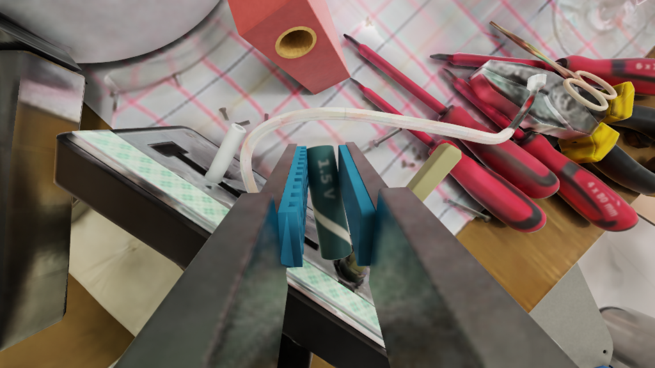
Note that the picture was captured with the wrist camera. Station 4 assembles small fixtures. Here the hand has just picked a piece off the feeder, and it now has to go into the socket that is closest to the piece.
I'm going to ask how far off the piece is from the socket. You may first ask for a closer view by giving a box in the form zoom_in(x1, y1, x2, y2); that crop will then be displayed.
zoom_in(120, 10, 400, 290)
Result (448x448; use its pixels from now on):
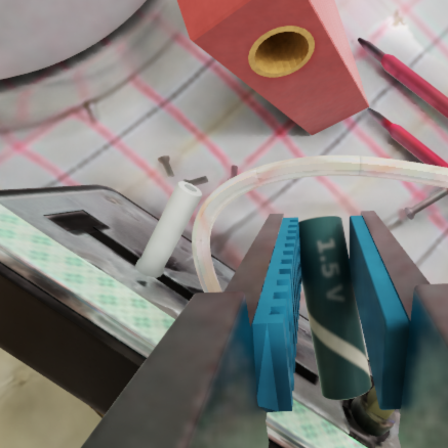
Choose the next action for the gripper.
Swing the piece's back end 8 deg to the right, pivoting on its leading end. Shift the piece 5 mm to the right and 1 mm toward the viewer. Then guide it straight in.
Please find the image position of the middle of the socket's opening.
[282, 54]
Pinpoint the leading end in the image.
[316, 221]
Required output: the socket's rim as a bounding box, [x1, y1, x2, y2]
[254, 31, 308, 73]
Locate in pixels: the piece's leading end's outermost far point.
[318, 225]
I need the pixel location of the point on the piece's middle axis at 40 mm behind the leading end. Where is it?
[343, 367]
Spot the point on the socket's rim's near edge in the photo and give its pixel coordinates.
[276, 33]
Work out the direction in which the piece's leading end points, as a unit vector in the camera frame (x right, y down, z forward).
[-0.18, -0.98, 0.01]
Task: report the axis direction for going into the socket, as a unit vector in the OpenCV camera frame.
[-0.31, -0.95, 0.00]
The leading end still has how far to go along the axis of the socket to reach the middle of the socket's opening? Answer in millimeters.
45 mm
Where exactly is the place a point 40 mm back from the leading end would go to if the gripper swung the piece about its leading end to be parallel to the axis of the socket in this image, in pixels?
[363, 361]
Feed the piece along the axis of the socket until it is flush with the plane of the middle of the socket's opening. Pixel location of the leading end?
[265, 64]
